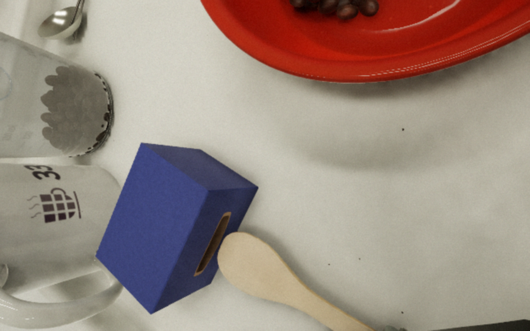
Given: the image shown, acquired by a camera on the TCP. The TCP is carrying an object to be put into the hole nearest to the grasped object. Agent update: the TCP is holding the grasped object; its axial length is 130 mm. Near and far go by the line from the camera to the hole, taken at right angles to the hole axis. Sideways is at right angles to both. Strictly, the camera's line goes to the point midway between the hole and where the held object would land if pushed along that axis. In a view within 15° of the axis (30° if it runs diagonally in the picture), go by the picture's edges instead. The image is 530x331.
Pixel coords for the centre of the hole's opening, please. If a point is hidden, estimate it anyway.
[214, 243]
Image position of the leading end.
[221, 245]
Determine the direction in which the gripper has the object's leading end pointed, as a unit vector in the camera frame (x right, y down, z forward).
[-0.84, -0.43, 0.33]
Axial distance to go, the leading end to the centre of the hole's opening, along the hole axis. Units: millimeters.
2.0 mm
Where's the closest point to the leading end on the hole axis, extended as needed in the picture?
[216, 246]
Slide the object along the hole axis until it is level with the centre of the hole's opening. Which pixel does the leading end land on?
[218, 243]
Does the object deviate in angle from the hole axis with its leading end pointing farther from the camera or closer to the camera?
Closer
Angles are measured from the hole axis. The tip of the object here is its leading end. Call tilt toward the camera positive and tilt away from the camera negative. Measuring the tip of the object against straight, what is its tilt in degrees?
+3°
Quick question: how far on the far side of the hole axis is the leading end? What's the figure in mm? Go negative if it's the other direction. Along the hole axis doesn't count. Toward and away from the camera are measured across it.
4.2
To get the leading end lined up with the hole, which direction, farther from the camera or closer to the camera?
Closer
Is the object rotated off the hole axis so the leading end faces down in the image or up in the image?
Down
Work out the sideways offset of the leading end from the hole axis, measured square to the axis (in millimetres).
4.5
